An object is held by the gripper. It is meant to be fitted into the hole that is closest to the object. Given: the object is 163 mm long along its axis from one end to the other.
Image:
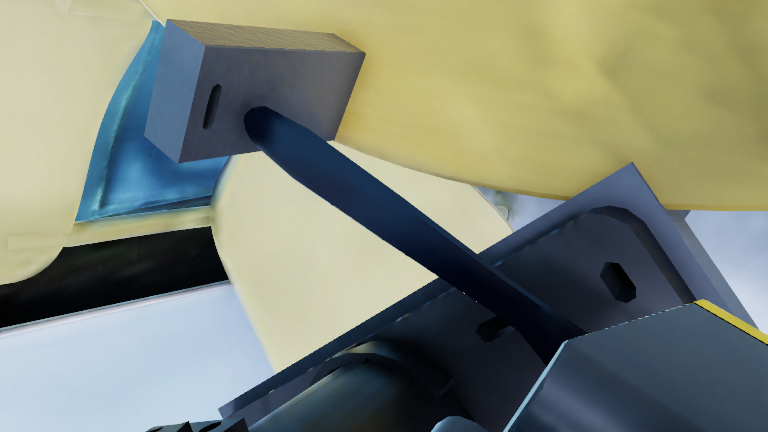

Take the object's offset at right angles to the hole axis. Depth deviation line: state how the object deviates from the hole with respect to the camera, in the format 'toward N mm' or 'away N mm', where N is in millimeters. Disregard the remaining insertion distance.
away 9.9 mm
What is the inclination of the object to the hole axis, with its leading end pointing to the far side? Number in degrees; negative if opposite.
-0.4
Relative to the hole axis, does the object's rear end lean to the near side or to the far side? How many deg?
Far side, 0.4 degrees
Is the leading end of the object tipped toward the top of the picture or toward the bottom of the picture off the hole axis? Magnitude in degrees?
Up, 0.1 degrees
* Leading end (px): (248, 116)
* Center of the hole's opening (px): (212, 107)
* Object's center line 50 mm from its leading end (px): (391, 223)
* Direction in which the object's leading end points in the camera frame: [-0.74, -0.55, 0.38]
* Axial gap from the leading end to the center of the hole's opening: 2.3 mm
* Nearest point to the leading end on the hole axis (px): (218, 112)
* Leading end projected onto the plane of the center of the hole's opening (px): (242, 112)
